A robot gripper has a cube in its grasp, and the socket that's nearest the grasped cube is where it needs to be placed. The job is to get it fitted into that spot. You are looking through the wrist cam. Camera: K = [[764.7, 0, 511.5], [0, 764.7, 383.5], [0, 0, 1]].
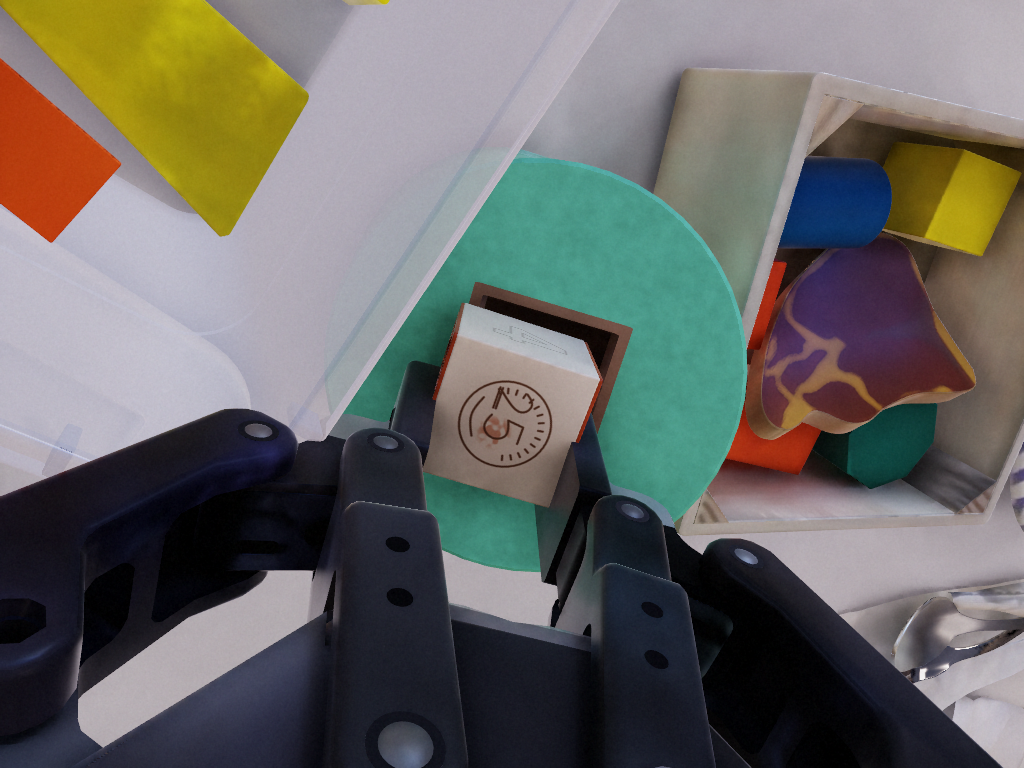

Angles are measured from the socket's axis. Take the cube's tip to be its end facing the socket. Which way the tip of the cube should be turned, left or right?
It should be turned to the right.
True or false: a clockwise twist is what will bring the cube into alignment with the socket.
False
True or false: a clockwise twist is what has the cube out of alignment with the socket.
True
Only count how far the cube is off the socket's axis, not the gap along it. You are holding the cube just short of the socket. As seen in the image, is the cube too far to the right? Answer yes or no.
No
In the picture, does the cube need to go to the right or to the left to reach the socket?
It needs to go to the right.
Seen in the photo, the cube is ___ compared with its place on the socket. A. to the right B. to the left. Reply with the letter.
B
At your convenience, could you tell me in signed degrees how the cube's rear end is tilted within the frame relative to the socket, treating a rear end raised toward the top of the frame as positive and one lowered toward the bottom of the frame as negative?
-5°
